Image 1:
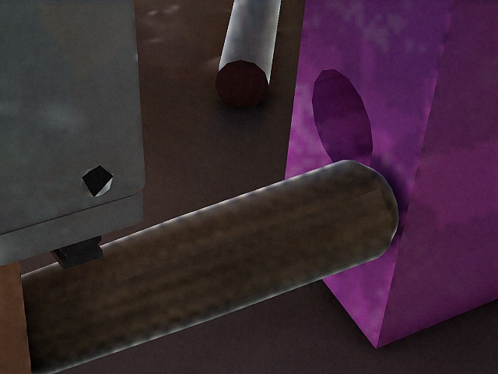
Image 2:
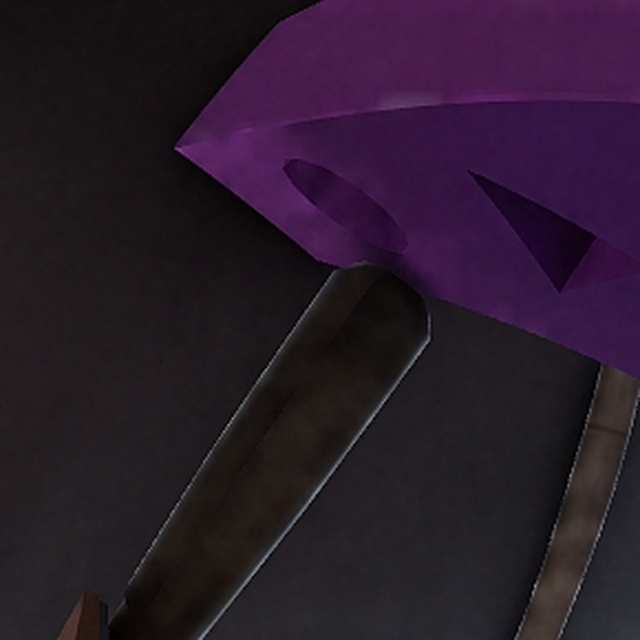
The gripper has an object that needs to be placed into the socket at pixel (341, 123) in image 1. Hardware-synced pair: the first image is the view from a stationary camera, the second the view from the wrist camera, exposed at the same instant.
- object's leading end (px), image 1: x=377, y=202
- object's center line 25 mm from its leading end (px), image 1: x=302, y=229
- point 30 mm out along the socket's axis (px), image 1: x=251, y=151
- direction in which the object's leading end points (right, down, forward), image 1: [0.87, -0.29, 0.40]
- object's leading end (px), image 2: x=395, y=286
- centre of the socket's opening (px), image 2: x=345, y=206
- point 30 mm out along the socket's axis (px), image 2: x=264, y=315
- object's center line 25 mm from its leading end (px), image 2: x=337, y=366
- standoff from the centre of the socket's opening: 3.7 mm
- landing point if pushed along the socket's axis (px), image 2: x=403, y=274
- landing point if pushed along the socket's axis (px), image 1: x=388, y=198
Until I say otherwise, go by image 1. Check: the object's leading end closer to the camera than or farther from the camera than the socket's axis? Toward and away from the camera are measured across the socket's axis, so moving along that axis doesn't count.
closer
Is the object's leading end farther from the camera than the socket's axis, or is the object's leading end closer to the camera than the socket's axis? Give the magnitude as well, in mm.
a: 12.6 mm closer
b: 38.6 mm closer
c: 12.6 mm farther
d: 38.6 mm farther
a
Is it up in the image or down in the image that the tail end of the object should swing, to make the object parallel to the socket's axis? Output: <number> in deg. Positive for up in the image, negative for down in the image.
0
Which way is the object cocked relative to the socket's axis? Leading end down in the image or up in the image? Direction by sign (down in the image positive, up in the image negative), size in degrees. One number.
0
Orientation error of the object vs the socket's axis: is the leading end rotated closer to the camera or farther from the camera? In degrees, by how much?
1° farther
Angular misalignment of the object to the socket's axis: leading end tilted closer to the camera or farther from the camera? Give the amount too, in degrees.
1° farther
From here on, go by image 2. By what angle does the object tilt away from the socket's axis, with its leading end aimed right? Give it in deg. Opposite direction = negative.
-1
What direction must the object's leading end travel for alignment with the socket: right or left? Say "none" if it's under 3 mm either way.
left
